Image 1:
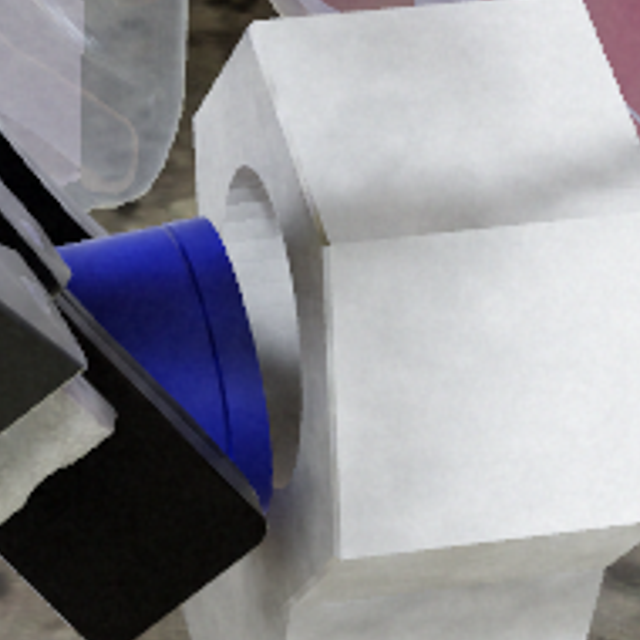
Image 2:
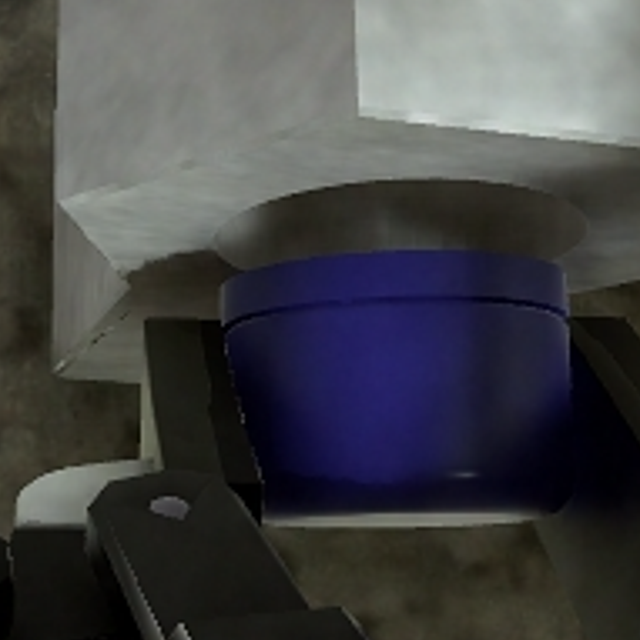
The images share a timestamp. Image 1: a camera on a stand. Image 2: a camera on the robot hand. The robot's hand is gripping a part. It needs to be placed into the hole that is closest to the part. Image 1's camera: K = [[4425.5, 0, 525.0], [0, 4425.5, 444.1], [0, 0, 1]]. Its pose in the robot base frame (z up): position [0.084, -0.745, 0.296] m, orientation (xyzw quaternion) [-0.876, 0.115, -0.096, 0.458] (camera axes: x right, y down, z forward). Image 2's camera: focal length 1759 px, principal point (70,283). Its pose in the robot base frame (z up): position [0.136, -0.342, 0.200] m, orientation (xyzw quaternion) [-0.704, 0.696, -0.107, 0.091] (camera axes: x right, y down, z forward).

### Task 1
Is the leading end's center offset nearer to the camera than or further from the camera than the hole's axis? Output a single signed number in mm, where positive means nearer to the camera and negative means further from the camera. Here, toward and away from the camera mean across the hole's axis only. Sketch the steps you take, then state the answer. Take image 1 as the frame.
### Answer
Image 1: leading end at (231,366), hole at (260,327)
Image 2: leading end at (390,284), hole at (397,239)
Let g be the gap along the axis, d the offset away from image 1's camera, and s the offset downward in image 1
s ≈ 3.7 mm
In image 1 it looks 3.5 mm out along the axis: 0.98 g + 0.22 d = 3.5
In image 2 it looks -0.9 mm across the axis (right is positive): -0.93 d + 0.37 s = -0.9
Solving: g = 3.0 mm, d = 2.4 mm
Answer: -2.4

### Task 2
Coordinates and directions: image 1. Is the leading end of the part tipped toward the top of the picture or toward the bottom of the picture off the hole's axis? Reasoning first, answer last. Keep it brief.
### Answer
Leading end at (231,366)
10 mm back along its center line: (136,385)
If it were straight, that would be at (136,377)
The difference has a component of 8.4 px toward the bottom of the picture
At about 9.75 px/mm, that's 8.4 / 9.75 = 0.9 mm
Its back end leans asin(0.9 / 10) = 5° that way, so its leading end points toward the top of the picture
Answer: up

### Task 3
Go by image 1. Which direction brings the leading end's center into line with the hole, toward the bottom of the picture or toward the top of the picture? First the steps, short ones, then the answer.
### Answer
Leading end at (231,366), hole at (260,327)
Gap along the axis ≈ 3.1 mm
Pushed straight in, it lands at (259,363)
Its miss has a component of 35.7 px toward the bottom of the picture
Scale that way ≈ 9.7 px/mm
Offset = 35.7 / 9.7 = 3.7 mm
Answer: up
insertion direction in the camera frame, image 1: [0.96, -0.11, 0.27]
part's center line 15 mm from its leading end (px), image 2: (397,444)
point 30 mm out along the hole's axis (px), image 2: (412,568)
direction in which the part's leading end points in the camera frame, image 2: [-0.01, -0.98, 0.19]
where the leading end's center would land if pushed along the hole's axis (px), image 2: (388,253)
